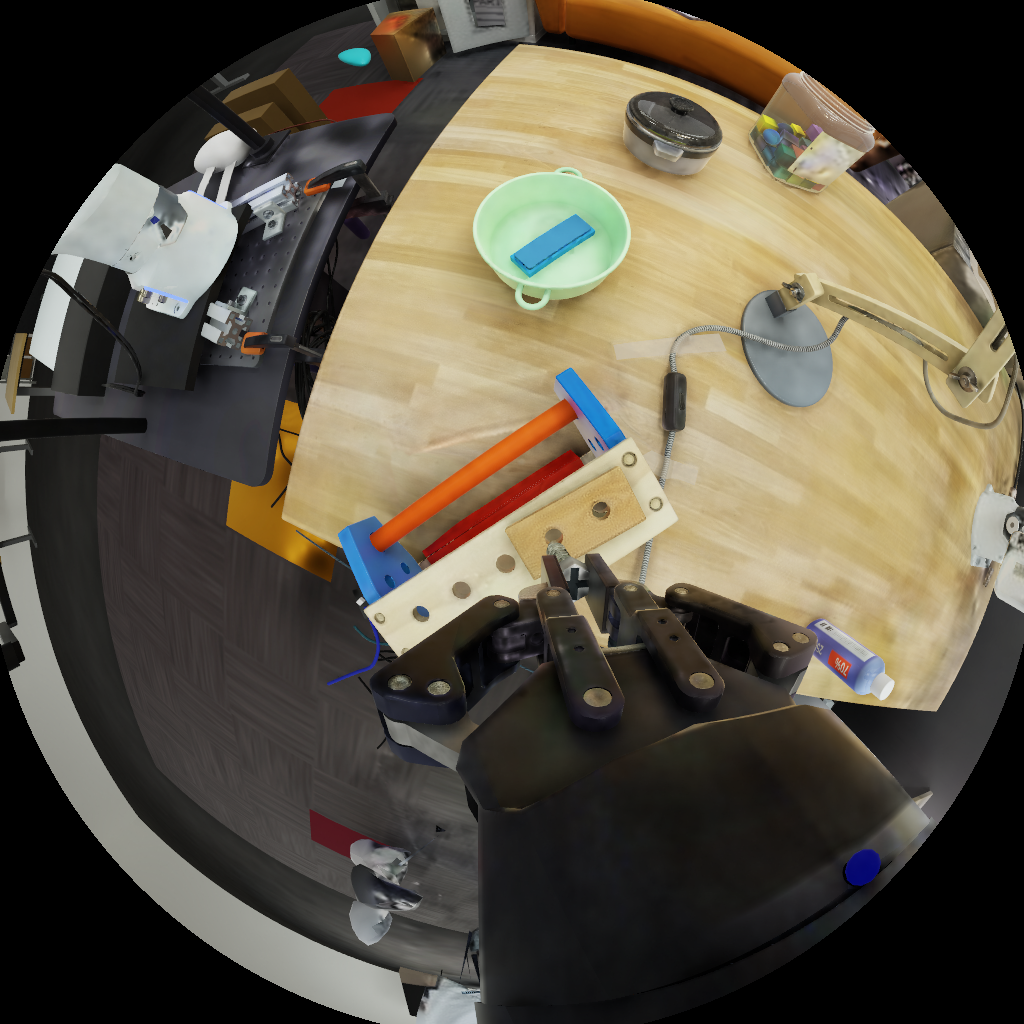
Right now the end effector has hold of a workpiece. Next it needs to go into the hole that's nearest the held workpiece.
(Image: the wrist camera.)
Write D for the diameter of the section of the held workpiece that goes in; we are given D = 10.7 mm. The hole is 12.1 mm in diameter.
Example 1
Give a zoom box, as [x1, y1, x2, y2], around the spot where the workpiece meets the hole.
[520, 500, 620, 600]
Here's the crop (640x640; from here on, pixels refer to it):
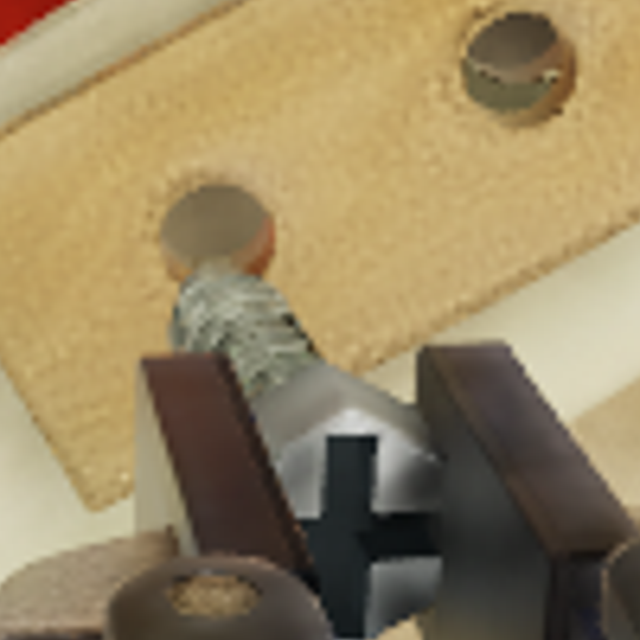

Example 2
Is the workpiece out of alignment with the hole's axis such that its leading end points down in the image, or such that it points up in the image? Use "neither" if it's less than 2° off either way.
Up

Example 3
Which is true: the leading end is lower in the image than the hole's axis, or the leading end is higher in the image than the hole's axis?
Higher

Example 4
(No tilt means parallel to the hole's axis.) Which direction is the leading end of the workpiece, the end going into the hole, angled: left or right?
left

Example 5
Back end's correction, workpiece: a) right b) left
b
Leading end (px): (214, 299)
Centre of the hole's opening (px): (217, 240)
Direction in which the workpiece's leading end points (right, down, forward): [-0.08, -0.24, 0.97]
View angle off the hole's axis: 13.2°
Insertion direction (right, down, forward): [0.08, -0.16, 0.98]
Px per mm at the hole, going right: 9.4

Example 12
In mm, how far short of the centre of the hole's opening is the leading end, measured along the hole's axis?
Unclear from nearly end-on: roughly 30 to 56 mm. A look from the side would help.
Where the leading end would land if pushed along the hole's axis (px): (204, 215)
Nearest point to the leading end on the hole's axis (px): (229, 327)
